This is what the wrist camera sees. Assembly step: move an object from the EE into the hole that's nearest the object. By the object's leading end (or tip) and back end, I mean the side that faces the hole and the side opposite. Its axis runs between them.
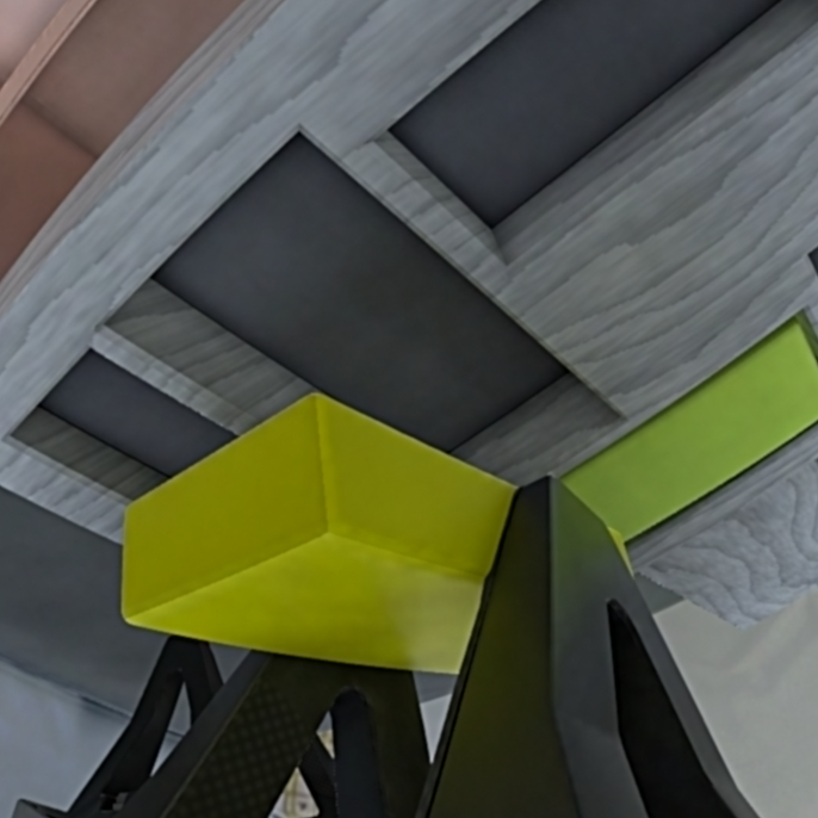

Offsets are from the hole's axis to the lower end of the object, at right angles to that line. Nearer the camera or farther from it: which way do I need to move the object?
Nearer the camera.
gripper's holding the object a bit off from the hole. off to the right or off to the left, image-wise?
to the left
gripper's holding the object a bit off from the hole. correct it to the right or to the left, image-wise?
to the right
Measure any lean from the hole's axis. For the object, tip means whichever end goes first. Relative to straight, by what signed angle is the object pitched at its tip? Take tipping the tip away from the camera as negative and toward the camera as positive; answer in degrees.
+10°
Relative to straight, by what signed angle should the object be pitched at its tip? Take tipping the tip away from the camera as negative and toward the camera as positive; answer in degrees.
-10°
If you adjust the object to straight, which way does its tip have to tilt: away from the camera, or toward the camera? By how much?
Away from the camera, 10 degrees
